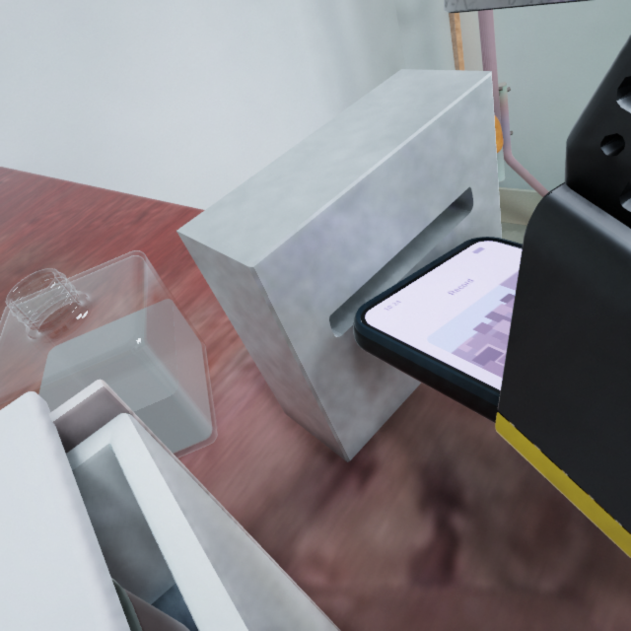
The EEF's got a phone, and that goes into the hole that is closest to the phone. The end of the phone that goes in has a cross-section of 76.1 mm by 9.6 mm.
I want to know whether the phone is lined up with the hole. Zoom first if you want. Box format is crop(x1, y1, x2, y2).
crop(190, 130, 520, 460)
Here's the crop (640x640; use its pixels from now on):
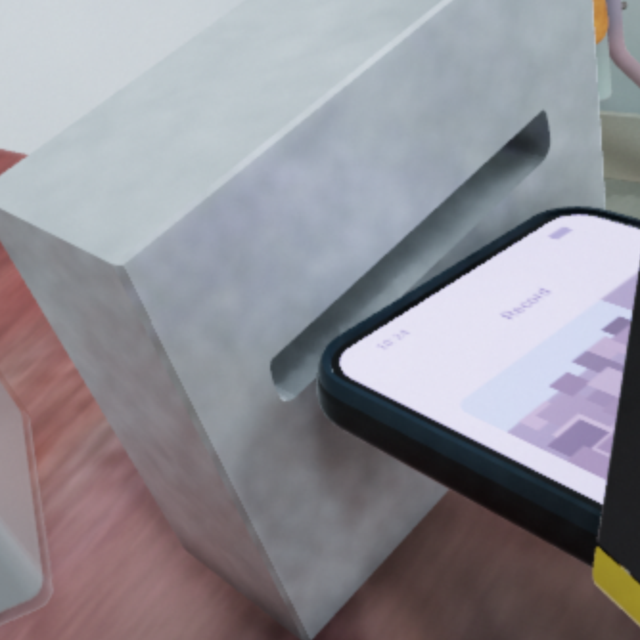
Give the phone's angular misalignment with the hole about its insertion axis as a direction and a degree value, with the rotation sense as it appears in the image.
clockwise 14 deg
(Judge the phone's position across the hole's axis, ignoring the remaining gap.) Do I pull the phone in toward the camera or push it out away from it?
Pull it in toward the camera, 7 mm.
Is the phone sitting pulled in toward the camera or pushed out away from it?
Pushed out away from the camera, 7 mm.
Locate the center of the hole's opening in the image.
(423, 248)
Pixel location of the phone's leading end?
(439, 290)
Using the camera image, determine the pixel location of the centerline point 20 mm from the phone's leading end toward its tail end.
(533, 326)
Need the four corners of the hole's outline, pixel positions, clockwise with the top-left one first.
(266, 364), (546, 106), (551, 153), (283, 408)
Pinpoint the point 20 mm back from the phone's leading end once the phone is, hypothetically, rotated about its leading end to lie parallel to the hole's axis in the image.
(533, 326)
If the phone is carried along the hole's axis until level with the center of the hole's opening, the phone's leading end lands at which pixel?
(431, 287)
